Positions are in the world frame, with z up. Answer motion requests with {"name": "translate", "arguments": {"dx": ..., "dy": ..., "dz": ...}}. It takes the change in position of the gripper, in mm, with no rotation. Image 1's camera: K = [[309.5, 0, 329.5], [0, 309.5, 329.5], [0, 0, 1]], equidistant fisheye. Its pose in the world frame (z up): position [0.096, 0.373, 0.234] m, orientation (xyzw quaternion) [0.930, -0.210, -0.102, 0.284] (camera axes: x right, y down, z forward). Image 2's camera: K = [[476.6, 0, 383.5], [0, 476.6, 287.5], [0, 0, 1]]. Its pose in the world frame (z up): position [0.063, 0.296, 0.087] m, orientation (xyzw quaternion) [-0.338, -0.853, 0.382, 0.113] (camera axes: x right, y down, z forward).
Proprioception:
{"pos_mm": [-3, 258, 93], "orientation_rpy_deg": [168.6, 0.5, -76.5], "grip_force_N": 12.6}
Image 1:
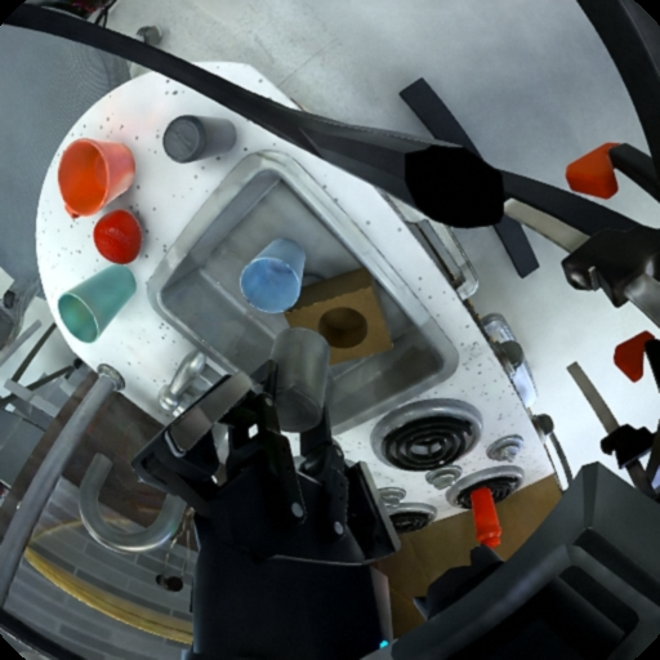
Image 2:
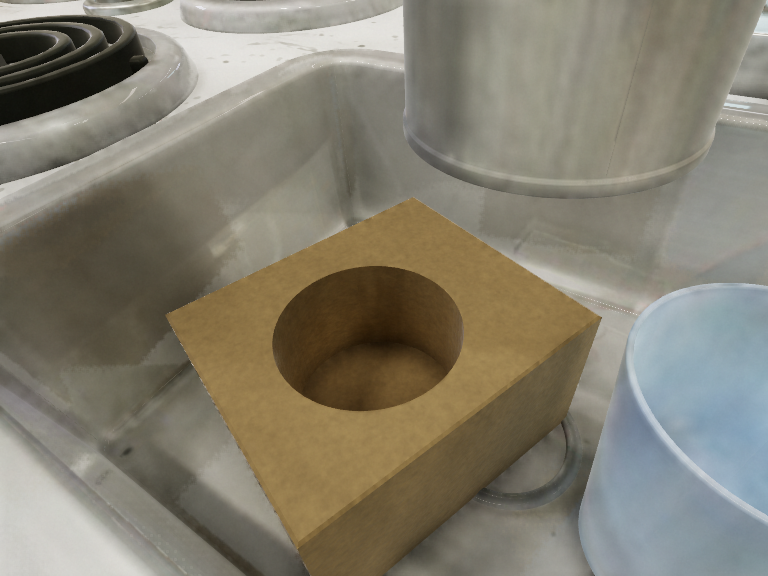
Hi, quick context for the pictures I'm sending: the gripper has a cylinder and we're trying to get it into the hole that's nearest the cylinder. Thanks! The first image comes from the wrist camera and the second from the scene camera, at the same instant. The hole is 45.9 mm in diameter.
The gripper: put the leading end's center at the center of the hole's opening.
{"name": "translate", "arguments": {"dx": 19, "dy": -27, "dz": -53}}
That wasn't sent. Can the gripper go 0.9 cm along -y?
{"name": "translate", "arguments": {"dx": 0, "dy": -9, "dz": 0}}
